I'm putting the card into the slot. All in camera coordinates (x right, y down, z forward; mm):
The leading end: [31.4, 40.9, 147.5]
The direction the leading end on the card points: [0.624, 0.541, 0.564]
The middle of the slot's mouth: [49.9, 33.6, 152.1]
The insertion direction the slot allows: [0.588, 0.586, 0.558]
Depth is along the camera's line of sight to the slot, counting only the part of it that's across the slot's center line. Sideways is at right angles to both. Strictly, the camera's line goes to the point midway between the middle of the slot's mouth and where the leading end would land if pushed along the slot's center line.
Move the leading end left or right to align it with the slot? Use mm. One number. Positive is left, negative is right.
-18.2
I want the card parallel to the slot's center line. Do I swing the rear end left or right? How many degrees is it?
3 deg right
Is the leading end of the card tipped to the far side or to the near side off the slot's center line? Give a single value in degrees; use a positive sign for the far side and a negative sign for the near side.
1
